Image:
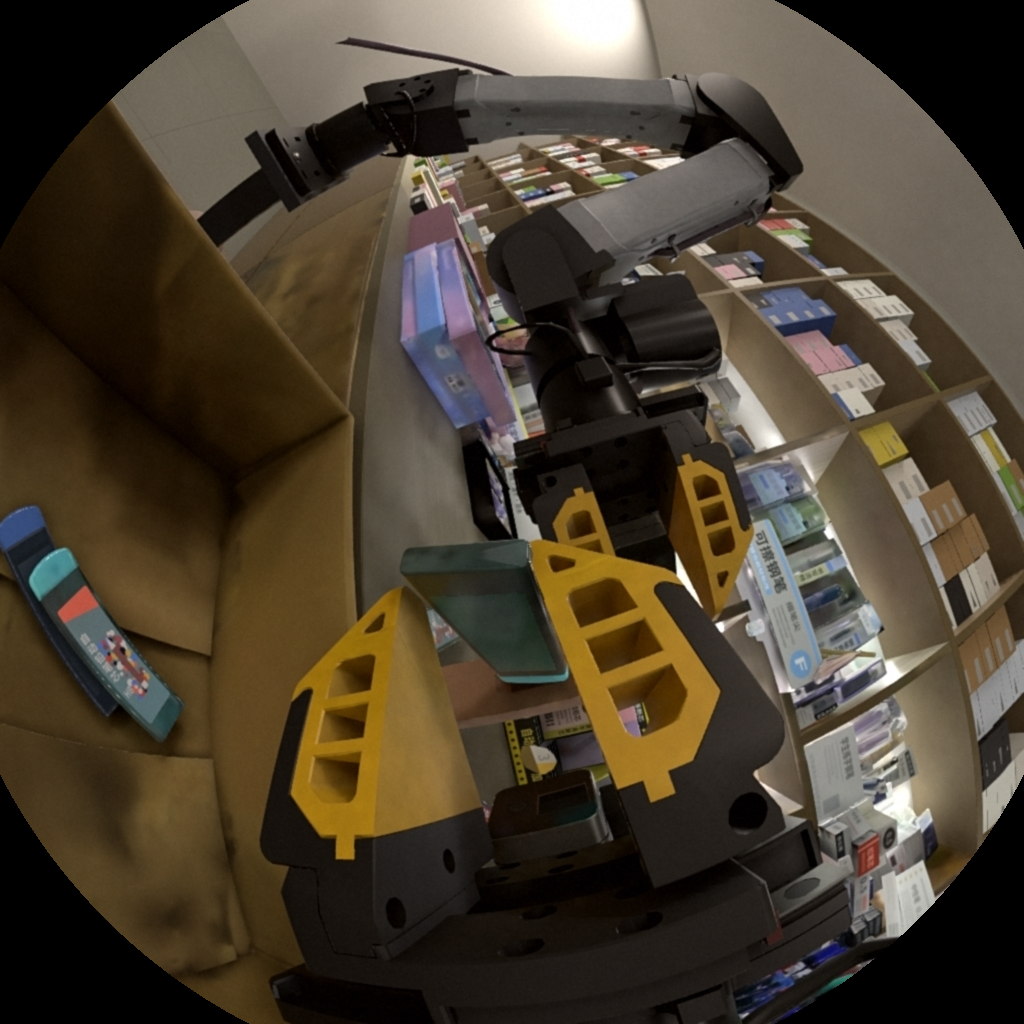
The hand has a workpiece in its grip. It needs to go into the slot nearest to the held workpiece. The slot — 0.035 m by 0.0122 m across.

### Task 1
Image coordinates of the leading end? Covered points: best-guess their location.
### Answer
(536, 675)
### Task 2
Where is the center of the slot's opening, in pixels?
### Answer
(528, 676)
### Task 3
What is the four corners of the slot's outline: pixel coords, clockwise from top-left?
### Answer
(493, 672), (559, 656), (564, 680), (497, 695)
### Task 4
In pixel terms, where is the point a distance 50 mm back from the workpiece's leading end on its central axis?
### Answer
(515, 644)
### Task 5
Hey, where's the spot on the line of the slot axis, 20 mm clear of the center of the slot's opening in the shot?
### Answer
(516, 670)
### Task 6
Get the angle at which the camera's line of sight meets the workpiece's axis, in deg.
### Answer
16°
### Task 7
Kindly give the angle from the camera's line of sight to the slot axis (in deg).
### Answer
18°
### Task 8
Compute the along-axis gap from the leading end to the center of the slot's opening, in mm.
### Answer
9.0 mm
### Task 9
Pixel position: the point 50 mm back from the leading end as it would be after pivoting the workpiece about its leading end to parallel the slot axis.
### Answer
(502, 653)
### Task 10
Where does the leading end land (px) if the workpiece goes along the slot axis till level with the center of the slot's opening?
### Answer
(540, 677)
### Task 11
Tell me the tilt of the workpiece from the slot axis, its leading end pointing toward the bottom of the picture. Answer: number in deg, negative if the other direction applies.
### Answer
4
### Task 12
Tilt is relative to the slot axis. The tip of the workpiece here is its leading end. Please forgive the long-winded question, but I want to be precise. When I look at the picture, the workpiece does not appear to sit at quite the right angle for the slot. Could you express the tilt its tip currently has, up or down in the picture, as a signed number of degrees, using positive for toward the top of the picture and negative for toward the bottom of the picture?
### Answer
-4°
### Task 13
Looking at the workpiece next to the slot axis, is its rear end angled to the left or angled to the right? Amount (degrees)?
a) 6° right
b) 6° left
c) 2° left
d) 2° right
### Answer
a
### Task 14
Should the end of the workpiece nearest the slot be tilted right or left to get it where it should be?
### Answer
right
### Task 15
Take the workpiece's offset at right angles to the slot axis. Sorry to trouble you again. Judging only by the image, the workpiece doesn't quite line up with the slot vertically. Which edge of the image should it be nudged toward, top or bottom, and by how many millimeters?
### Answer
Top, 0.9 mm
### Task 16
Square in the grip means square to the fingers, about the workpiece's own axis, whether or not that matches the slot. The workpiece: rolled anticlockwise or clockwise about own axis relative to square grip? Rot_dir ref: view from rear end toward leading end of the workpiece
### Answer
clockwise
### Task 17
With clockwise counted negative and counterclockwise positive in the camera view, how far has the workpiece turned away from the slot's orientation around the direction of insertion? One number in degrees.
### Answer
-11°
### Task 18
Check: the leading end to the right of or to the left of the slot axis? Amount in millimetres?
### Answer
right, 6.2 mm
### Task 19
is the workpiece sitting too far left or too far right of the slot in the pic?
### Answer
too far right
